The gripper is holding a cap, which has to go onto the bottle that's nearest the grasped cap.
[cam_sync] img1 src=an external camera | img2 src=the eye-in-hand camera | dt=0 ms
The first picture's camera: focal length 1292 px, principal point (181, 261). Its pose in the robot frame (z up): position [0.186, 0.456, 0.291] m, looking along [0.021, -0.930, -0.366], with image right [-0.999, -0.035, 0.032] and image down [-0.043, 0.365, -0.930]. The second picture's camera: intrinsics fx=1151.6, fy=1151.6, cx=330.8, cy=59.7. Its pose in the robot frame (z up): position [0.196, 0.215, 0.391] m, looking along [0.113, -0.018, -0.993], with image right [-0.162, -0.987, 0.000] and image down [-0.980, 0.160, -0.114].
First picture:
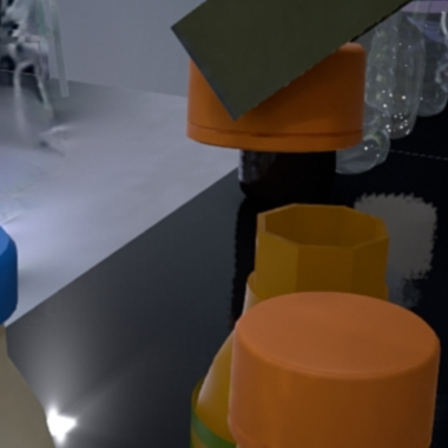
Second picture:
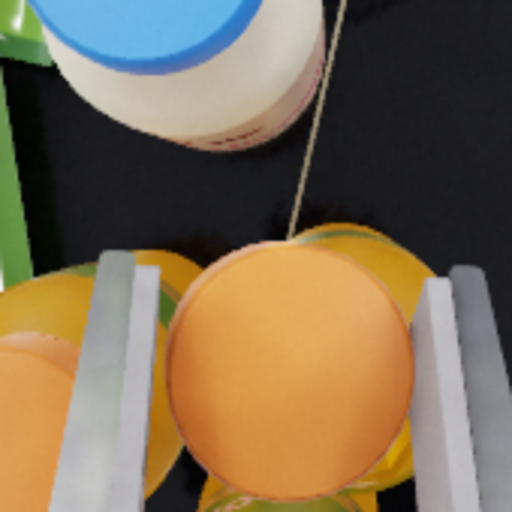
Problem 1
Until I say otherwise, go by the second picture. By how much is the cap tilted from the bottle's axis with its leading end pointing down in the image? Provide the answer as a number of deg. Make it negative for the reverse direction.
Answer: 2
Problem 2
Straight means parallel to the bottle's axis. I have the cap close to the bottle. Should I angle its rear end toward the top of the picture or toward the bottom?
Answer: Bottom
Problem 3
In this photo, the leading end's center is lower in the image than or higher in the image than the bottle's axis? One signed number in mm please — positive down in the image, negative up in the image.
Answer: -9
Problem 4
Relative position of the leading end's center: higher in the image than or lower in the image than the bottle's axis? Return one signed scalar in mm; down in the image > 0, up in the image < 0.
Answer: -9
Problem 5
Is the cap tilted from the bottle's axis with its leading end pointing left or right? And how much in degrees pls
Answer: Left, 8 deg
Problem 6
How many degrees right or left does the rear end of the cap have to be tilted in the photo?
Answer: 8° left.
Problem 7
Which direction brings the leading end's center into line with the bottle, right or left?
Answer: Right
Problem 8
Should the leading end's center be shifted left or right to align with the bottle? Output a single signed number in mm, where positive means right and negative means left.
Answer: 10
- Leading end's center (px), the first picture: (273, 139)
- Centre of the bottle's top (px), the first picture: (322, 225)
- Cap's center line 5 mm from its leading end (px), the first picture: (274, 112)
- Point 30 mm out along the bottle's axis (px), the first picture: (333, 74)
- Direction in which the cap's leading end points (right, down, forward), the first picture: [-0.03, 0.97, 0.23]
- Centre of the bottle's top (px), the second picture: (348, 400)
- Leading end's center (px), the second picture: (279, 357)
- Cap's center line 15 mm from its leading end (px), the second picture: (291, 369)
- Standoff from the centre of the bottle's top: 19 mm
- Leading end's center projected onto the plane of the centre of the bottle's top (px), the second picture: (285, 339)
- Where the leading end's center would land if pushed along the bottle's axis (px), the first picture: (267, 238)
